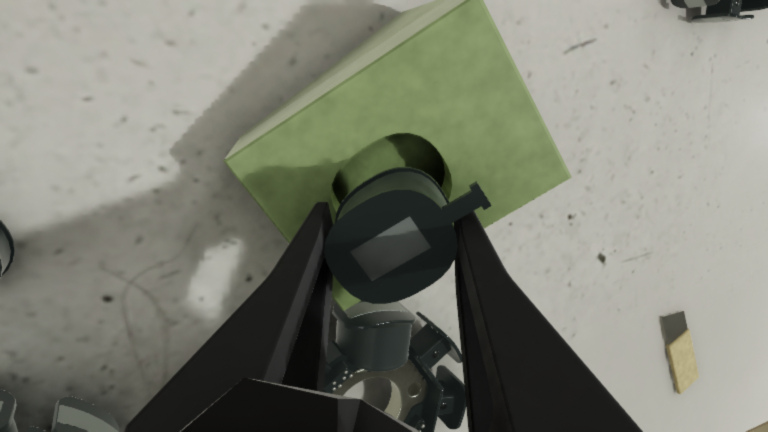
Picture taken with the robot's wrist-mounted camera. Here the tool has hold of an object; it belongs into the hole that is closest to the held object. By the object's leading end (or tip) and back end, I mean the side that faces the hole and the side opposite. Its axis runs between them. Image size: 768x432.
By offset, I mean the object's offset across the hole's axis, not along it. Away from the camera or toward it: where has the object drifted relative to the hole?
Away from it
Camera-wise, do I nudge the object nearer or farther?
nearer
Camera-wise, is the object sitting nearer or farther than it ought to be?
farther
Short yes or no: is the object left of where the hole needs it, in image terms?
Yes
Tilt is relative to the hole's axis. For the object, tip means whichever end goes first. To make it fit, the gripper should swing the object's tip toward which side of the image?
Left
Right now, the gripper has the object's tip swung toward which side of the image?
Right
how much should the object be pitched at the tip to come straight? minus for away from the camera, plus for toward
+3°
